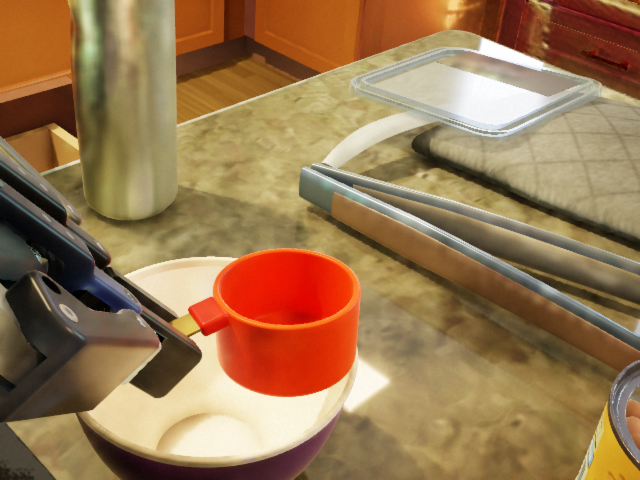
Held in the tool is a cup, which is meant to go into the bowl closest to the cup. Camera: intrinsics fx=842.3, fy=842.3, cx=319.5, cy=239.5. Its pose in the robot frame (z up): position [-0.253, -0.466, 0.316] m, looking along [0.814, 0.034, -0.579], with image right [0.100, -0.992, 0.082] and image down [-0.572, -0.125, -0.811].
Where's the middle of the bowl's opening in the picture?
(212, 344)
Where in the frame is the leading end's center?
(286, 356)
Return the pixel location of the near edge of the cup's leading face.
(287, 400)
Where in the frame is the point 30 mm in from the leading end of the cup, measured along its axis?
(287, 289)
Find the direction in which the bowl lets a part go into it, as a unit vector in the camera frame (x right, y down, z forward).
[-0.08, 0.81, 0.58]
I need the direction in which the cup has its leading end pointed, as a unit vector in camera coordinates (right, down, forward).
[-0.02, 0.87, 0.50]
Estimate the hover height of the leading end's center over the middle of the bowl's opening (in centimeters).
0.44 cm
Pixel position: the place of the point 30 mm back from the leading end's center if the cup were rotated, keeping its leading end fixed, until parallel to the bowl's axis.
(291, 294)
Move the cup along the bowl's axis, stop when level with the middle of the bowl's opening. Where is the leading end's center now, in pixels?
(286, 365)
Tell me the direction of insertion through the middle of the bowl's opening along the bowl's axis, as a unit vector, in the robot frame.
[0.00, 0.00, -1.00]
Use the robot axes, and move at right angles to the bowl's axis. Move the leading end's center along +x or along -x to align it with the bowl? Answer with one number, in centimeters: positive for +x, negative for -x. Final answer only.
0.60
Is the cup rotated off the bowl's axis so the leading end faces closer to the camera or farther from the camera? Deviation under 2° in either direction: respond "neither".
closer
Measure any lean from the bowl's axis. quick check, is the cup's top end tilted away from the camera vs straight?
yes
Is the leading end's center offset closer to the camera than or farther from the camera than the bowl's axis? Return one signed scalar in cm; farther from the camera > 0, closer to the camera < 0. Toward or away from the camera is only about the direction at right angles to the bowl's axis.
-1.00
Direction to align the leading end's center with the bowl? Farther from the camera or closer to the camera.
farther
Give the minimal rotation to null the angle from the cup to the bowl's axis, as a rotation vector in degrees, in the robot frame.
[4, -5, 0]
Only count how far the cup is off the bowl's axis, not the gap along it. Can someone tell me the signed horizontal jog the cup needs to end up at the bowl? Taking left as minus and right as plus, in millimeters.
-28.5 mm
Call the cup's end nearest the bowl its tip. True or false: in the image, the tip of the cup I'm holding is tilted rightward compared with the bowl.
True
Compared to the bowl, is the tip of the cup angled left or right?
Right.
